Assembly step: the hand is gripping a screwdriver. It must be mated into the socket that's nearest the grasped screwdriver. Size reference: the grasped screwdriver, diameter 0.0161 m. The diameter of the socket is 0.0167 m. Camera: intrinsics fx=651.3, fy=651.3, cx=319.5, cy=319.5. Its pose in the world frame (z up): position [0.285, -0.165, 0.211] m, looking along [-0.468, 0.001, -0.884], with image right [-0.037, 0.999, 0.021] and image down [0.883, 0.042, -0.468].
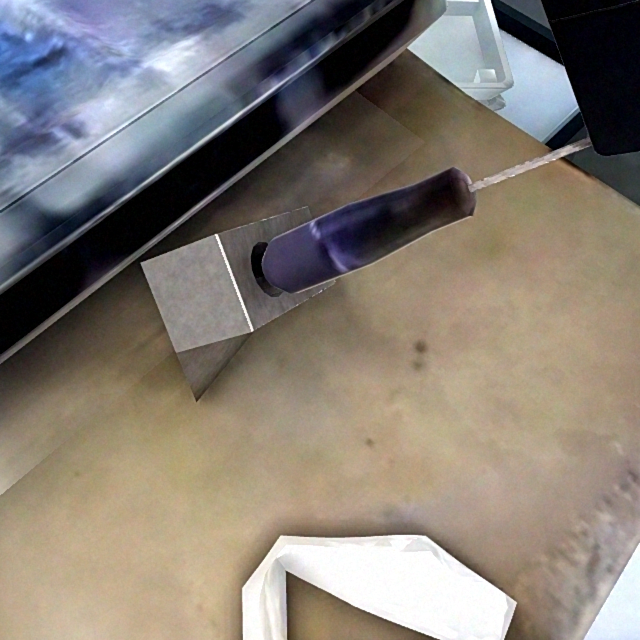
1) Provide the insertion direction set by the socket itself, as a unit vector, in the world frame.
[0.00, -0.83, -0.56]
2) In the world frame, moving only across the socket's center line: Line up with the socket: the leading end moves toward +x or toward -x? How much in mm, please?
5.9 mm -x
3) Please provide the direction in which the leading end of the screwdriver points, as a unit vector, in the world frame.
[0.02, -0.79, -0.62]
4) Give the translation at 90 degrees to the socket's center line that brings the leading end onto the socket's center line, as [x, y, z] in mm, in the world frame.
[-5.9, 3.4, -5.1]
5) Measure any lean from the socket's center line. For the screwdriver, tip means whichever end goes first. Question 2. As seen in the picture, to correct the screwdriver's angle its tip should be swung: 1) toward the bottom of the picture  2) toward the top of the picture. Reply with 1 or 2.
2
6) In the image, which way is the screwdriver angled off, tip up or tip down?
Tip down
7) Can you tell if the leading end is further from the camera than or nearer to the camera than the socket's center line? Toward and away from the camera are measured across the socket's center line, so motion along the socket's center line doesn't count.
nearer
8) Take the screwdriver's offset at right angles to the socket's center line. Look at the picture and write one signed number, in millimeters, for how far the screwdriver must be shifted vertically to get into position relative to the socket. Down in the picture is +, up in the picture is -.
-0.7 mm
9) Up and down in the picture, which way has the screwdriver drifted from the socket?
Down
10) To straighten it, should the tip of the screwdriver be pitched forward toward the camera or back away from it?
The tip should be pitched forward toward the camera.
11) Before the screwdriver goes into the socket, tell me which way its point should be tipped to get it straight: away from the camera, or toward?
Toward
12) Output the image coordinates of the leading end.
(273, 270)
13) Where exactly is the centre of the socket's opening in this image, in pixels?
(268, 269)
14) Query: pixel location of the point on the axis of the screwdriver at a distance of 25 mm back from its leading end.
(349, 239)
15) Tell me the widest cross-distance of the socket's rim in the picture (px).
59
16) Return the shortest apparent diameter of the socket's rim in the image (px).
31
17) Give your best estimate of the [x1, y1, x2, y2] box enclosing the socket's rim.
[251, 241, 285, 297]
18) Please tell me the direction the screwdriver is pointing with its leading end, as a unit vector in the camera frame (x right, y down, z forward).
[-0.80, 0.27, 0.53]
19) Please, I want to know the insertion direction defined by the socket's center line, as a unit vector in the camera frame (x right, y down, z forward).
[-0.84, 0.23, 0.49]
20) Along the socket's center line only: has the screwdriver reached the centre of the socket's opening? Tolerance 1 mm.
no
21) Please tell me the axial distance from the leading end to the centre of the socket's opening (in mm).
6.6
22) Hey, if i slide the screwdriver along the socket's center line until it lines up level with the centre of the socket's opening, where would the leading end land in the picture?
(253, 277)
